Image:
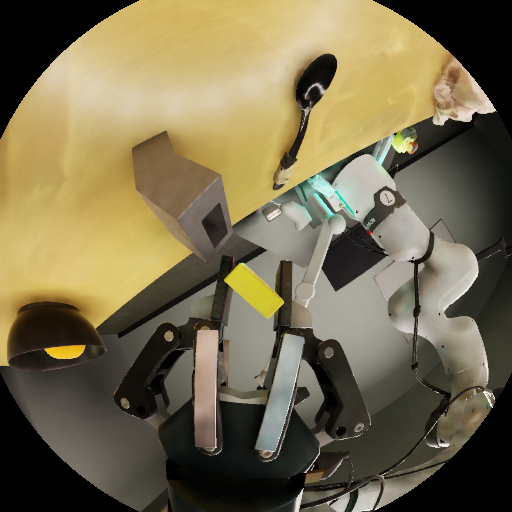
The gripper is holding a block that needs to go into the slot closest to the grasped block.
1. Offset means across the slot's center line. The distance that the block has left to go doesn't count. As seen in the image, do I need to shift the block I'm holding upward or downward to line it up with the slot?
upward
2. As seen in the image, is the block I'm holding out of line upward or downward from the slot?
downward
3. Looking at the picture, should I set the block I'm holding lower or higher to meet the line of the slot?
higher
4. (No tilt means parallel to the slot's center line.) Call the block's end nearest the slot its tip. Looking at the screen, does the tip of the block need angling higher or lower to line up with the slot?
Lower
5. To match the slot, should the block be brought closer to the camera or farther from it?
Closer
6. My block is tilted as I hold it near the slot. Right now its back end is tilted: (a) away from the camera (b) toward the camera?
a
